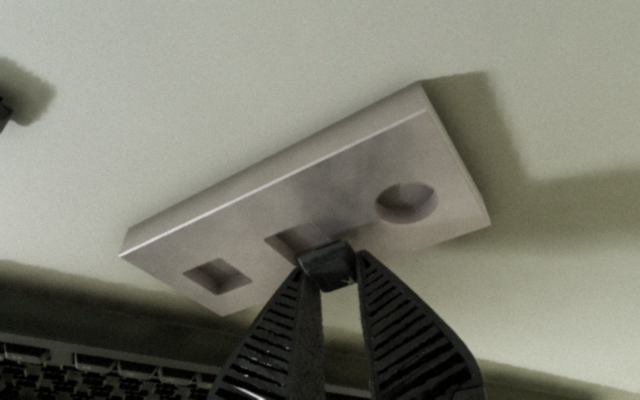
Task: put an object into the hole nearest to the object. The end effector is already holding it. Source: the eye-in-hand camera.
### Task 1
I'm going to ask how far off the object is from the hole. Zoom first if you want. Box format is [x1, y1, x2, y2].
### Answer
[180, 130, 450, 400]
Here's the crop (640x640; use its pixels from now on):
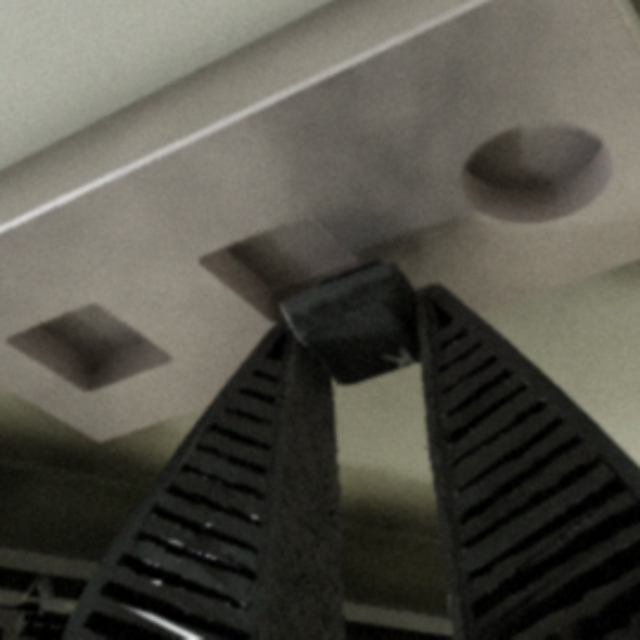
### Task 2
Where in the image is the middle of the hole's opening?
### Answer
[289, 272]
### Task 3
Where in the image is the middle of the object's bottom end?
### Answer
[364, 292]
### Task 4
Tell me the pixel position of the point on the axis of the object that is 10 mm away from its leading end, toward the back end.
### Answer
[364, 346]
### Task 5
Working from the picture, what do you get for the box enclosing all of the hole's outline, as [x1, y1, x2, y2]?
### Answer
[194, 212, 382, 324]
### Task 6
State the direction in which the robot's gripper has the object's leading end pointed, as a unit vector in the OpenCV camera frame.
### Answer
[0.01, -0.64, 0.77]
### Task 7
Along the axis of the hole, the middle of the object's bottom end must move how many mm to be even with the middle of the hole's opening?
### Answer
3.1 mm
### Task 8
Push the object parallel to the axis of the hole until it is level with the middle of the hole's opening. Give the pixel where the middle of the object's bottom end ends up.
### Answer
[363, 274]
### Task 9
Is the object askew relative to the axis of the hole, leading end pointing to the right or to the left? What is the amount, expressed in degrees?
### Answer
Right, 0.7 deg
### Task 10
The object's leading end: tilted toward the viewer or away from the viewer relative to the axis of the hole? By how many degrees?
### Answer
Away, 7.8 deg
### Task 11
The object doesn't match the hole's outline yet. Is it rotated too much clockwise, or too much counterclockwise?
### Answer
It's rotated too much clockwise.
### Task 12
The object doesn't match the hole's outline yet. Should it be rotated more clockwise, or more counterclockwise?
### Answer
It should be rotated more counterclockwise.
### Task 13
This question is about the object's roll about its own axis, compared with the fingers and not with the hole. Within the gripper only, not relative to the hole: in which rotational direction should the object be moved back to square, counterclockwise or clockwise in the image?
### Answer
Clockwise
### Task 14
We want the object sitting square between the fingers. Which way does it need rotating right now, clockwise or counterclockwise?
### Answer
It needs rotating clockwise, by 9.3°.
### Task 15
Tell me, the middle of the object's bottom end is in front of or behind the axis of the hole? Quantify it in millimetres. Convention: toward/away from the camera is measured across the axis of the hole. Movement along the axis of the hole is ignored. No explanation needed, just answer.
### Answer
Behind, 0.6 mm
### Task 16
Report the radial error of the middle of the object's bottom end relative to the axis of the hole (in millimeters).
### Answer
10.8 mm
